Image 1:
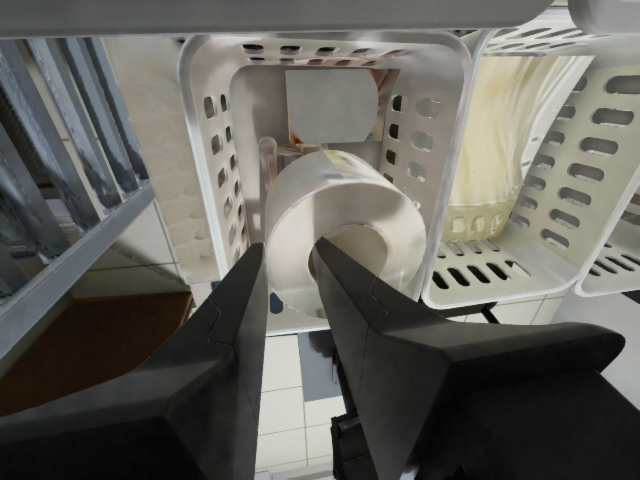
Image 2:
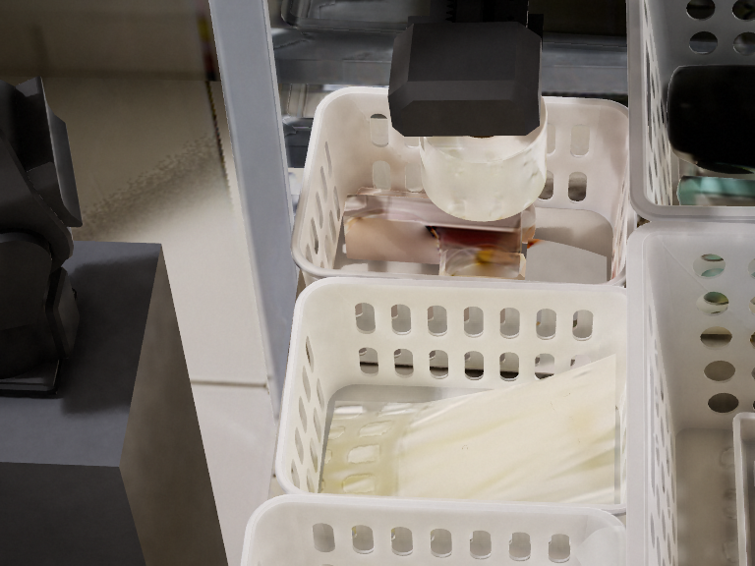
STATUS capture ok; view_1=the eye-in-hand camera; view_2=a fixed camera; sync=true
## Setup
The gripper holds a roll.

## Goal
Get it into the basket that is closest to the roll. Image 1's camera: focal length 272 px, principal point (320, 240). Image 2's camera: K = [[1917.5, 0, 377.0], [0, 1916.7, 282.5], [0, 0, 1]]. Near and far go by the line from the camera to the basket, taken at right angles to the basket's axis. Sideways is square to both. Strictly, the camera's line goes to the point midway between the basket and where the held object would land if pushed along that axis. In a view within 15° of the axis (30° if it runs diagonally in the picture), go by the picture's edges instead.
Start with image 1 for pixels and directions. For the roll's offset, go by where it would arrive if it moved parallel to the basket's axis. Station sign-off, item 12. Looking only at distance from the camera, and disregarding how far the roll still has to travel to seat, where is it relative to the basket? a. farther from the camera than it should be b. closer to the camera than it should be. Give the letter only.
b
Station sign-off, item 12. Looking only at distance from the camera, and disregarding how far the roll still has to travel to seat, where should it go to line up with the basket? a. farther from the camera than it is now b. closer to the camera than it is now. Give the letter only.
a
